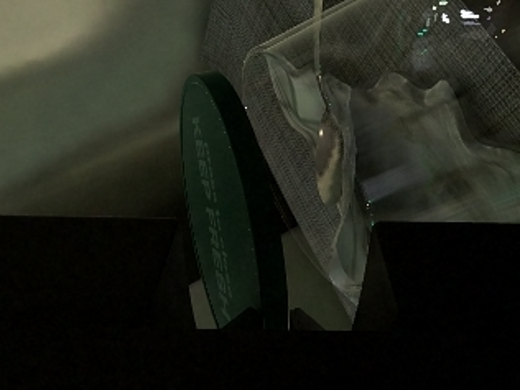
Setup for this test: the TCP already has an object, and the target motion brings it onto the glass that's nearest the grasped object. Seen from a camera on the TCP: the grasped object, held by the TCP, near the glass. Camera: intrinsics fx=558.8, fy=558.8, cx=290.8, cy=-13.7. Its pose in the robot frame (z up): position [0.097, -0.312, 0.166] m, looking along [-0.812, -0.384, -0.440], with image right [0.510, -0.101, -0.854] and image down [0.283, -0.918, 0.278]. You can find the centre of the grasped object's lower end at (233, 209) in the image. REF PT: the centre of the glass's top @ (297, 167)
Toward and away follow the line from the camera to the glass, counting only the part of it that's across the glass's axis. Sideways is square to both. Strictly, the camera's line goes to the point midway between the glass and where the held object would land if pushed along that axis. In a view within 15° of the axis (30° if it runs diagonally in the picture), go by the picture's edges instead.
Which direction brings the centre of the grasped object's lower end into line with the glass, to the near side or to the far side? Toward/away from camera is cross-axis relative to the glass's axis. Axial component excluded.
near side
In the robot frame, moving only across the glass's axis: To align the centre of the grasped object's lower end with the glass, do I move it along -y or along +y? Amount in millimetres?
23.7 mm +y
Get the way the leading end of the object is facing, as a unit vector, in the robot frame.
[0.12, -0.14, -0.98]
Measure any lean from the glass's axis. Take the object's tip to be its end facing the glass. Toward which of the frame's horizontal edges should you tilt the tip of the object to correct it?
Toward the top edge
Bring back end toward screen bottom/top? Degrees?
Toward screen bottom, 11°
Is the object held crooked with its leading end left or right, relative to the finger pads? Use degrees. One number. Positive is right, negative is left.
67
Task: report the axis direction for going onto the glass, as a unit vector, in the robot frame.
[0.00, 0.00, -1.00]
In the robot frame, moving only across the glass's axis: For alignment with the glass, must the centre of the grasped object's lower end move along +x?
yes
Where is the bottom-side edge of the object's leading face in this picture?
(267, 370)
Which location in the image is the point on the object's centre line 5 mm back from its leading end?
(217, 213)
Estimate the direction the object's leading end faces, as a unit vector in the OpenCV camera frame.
[0.92, -0.11, 0.39]
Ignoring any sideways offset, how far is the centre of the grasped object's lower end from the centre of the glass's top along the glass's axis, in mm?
13.6 mm
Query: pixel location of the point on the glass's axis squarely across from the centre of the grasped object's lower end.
(254, 188)
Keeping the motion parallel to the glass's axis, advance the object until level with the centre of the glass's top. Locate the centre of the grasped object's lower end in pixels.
(271, 190)
